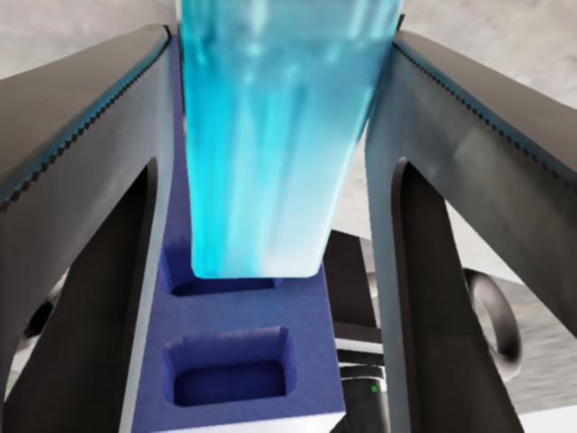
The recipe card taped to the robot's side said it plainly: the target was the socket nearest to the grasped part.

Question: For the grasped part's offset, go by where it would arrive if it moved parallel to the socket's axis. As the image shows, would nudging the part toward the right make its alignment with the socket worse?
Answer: Yes
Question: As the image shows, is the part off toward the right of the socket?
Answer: Yes
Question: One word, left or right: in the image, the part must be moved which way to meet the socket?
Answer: left
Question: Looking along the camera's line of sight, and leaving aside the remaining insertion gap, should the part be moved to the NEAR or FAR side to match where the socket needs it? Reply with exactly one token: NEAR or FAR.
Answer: FAR
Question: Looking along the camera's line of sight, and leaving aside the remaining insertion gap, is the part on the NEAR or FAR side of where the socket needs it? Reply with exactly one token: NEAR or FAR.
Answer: NEAR
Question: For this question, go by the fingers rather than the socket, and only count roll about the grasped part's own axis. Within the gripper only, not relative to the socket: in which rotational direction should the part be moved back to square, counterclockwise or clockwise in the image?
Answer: Clockwise
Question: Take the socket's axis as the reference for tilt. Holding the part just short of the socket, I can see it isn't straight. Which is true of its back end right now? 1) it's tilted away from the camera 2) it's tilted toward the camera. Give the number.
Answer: 1
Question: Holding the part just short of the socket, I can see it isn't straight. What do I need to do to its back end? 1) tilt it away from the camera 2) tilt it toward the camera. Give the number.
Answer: 2
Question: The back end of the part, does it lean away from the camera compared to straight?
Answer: Yes
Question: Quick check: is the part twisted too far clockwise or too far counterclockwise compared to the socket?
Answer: clockwise
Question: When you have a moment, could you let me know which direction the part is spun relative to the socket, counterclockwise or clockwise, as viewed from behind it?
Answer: Clockwise
